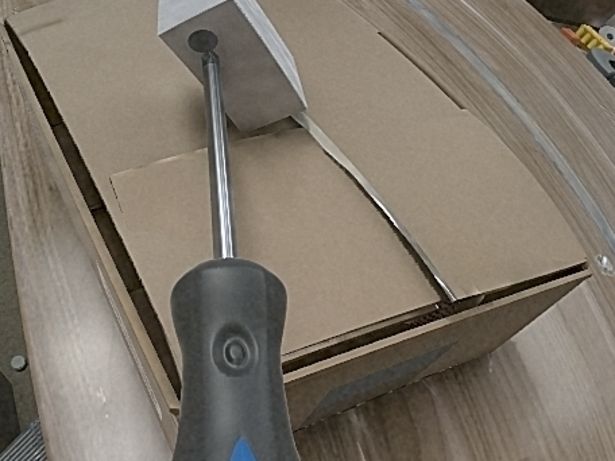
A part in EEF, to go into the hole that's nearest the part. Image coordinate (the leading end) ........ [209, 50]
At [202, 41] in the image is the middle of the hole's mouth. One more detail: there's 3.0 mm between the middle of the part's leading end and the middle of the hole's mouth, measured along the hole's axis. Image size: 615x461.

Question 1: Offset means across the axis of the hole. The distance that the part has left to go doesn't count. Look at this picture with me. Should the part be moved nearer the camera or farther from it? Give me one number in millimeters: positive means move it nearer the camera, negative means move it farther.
+2.5 mm
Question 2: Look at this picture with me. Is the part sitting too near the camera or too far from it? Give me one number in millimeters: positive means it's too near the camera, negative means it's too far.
-2.5 mm
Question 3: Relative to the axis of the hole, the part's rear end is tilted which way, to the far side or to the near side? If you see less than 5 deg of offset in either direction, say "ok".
ok
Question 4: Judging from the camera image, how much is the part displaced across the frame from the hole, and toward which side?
2.0 mm toward the right
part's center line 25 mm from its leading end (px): [212, 87]
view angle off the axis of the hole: 30 deg
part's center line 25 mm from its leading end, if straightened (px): [213, 87]
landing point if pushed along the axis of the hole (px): [209, 46]
